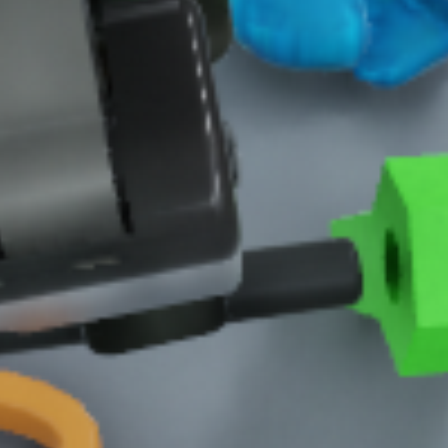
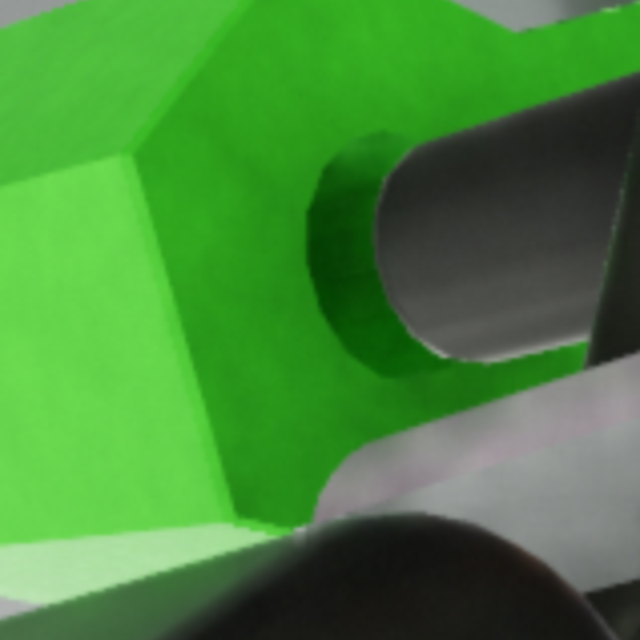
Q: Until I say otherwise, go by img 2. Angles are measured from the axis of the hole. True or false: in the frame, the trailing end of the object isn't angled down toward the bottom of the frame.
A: True

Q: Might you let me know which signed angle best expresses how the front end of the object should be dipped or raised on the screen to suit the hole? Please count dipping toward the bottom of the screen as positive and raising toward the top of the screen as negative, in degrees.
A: -3°

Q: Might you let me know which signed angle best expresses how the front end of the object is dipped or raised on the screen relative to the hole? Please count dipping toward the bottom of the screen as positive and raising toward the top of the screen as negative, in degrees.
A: +3°

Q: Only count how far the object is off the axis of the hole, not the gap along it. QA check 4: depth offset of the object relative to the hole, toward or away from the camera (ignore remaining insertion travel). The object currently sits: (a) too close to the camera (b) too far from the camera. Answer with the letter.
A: a

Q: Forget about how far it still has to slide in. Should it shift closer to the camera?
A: No
